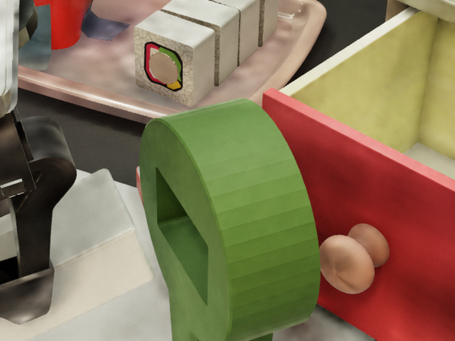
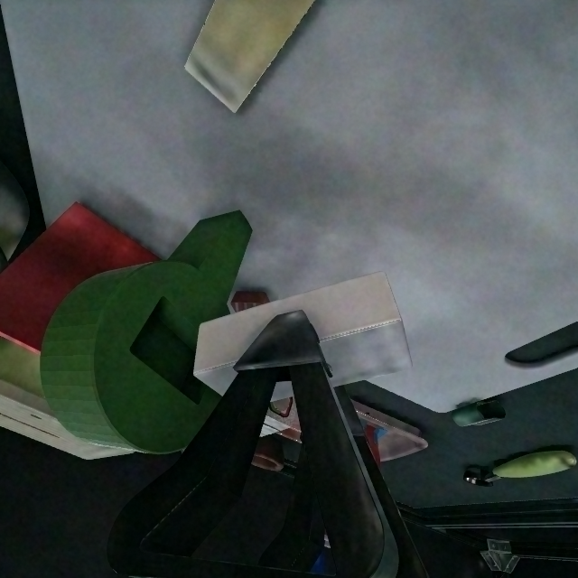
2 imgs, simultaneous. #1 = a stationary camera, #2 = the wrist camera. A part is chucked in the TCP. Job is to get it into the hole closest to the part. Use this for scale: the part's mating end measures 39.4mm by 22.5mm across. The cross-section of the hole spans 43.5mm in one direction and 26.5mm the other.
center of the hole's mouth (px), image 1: (181, 235)
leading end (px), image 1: (132, 220)
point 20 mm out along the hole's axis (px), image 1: (123, 251)
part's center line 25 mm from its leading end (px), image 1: (63, 253)
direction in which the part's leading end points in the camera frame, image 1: [0.90, -0.43, 0.09]
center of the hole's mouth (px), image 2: (181, 352)
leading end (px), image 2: (218, 369)
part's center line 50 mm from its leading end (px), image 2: (333, 339)
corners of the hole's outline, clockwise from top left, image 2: (162, 294), (220, 353), (198, 406), (128, 350)
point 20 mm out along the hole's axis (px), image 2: (218, 350)
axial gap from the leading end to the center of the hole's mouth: 12.3 mm
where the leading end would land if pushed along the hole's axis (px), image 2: (196, 369)
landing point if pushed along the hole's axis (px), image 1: (167, 210)

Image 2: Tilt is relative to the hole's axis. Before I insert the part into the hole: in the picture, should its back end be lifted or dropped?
Dropped

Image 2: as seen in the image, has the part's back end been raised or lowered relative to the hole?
it's been raised.

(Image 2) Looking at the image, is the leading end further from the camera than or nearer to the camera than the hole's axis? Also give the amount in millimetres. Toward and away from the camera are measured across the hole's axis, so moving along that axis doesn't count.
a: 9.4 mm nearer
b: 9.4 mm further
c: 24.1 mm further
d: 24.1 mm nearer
b

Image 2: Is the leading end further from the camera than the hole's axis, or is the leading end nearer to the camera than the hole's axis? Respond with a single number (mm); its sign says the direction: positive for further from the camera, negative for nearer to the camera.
9.4

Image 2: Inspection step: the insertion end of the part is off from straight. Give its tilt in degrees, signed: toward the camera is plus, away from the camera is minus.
12.7°

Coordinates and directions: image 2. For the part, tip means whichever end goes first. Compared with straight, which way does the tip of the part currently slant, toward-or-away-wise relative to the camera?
Toward the camera

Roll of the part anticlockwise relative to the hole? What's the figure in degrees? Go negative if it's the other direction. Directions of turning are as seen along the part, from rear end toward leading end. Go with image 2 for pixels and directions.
7.4

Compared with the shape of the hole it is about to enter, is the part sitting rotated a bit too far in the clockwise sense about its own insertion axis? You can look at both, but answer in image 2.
No

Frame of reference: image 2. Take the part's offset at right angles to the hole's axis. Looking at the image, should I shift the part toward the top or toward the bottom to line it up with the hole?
Shift it toward the top of the image.

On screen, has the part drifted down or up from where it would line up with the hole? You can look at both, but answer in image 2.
Down

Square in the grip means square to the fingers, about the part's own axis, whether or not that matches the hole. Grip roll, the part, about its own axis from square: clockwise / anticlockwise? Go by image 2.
anticlockwise
